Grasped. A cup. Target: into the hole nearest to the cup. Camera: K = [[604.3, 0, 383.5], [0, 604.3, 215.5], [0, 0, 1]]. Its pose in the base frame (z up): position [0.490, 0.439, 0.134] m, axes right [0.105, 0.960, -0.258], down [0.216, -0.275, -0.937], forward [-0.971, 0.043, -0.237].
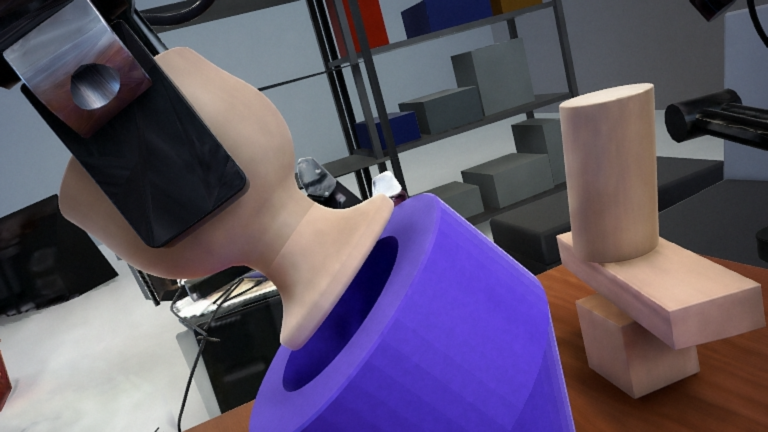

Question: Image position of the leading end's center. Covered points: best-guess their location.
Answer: (346, 276)
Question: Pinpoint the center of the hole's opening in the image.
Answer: (339, 309)
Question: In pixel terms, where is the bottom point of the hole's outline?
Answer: (282, 387)
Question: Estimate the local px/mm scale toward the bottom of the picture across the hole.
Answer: 4.3
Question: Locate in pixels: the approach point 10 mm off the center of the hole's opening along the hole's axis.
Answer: (305, 285)
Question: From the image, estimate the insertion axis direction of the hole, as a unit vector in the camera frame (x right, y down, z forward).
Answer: [0.77, 0.60, 0.22]
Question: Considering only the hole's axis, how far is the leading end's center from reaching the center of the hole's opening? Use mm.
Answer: 4 mm
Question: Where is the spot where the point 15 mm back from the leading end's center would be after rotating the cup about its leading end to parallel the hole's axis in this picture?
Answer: (294, 237)
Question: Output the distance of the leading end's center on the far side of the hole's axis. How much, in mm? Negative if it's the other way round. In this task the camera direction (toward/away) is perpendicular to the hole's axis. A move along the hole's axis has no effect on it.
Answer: -4
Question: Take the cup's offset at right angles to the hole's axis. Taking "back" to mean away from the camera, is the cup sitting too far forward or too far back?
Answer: too far forward
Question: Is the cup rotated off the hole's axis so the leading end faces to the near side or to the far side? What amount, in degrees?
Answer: 9° to the near side
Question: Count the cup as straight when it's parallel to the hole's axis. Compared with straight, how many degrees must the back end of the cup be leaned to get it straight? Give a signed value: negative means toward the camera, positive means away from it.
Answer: -9°
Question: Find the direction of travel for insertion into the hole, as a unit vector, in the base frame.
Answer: [0.00, 0.58, -0.81]
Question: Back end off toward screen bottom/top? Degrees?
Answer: Toward screen bottom, 2°
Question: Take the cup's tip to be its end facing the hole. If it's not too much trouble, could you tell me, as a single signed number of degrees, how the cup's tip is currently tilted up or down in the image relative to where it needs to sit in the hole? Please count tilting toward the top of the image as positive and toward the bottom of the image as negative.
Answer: +2°
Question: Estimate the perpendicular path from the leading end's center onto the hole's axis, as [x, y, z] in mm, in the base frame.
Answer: [-1.7, -6.5, -4.6]
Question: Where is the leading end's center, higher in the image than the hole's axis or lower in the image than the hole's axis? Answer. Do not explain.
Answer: Higher
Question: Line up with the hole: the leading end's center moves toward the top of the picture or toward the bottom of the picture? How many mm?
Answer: 7 mm down
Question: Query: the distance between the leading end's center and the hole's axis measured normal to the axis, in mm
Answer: 8
